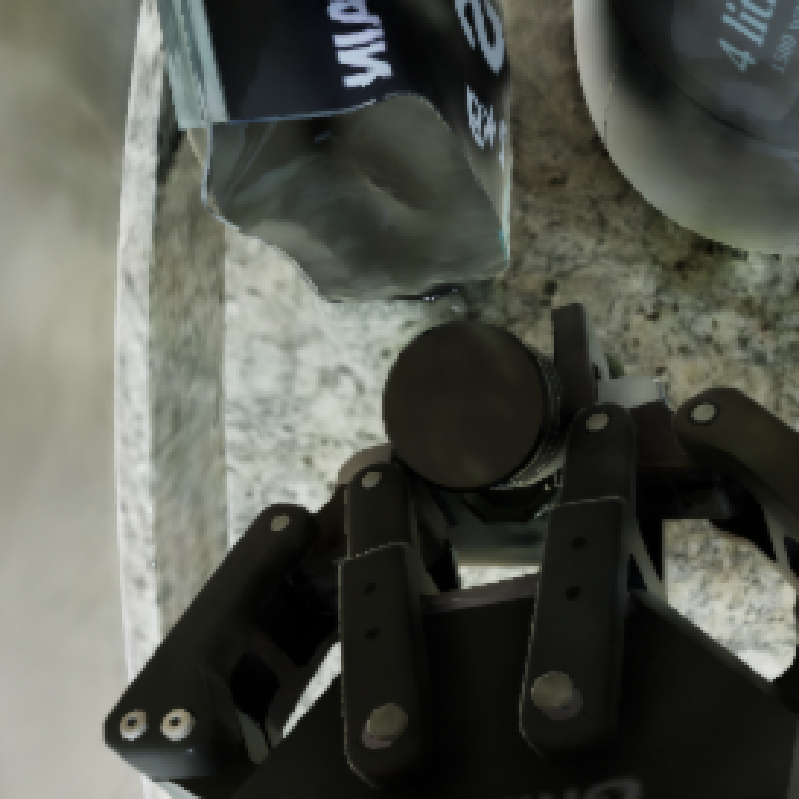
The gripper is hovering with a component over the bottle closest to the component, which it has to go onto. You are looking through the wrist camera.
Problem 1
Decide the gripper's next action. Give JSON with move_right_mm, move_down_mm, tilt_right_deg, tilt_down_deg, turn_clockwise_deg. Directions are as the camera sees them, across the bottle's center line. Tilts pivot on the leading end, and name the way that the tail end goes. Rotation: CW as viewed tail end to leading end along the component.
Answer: {"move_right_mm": -2.4, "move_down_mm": 13.0, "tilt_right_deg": 10, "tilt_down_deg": 2, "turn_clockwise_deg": 0}
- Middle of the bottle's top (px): (502, 472)
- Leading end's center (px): (509, 415)

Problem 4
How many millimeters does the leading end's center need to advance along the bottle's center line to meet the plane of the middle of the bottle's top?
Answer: Hard to tell from nearly end-on: about 2 to 23 mm. A look from the side would settle it.
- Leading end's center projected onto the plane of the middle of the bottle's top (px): (513, 416)
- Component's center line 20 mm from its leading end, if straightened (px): (503, 413)
